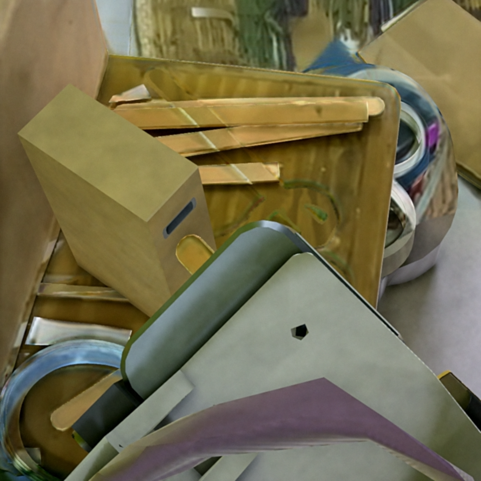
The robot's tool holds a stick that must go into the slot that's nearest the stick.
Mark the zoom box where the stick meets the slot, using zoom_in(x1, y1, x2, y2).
zoom_in(100, 160, 230, 290)
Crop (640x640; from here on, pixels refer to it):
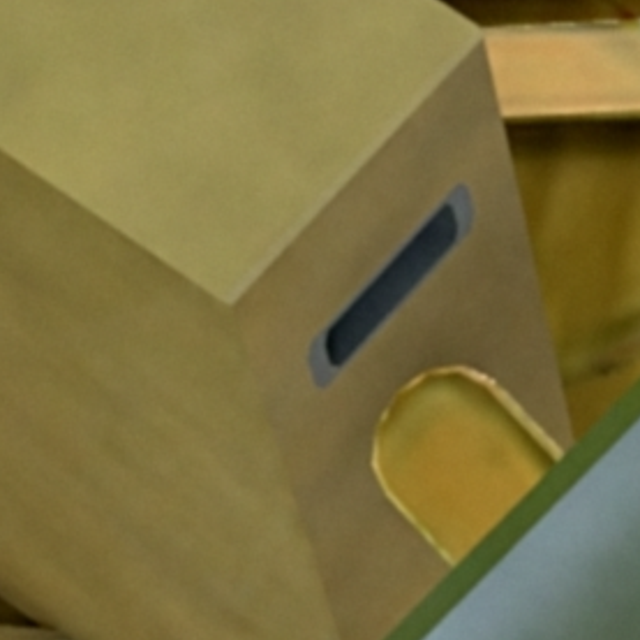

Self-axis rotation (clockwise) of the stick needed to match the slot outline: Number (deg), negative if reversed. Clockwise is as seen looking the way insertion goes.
26

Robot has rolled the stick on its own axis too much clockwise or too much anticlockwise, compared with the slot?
anticlockwise

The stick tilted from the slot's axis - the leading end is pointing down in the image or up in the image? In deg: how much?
up, 12 degrees

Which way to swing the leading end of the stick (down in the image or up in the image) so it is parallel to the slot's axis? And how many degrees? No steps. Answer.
down, 12 degrees

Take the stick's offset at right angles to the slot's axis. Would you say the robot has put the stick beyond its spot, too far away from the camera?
No

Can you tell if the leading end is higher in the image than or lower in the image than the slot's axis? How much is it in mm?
lower, 5.3 mm

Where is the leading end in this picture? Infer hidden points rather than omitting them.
(399, 393)

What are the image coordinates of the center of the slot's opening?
(391, 285)

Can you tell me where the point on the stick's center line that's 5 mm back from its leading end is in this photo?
(451, 449)

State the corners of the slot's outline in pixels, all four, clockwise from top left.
(450, 197), (460, 236), (333, 374), (321, 336)

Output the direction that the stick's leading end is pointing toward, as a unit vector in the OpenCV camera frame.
[-0.65, -0.68, 0.34]

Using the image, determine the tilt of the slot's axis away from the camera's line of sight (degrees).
65 degrees

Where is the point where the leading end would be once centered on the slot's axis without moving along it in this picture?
(491, 353)

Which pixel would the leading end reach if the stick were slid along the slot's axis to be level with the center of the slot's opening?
(298, 324)
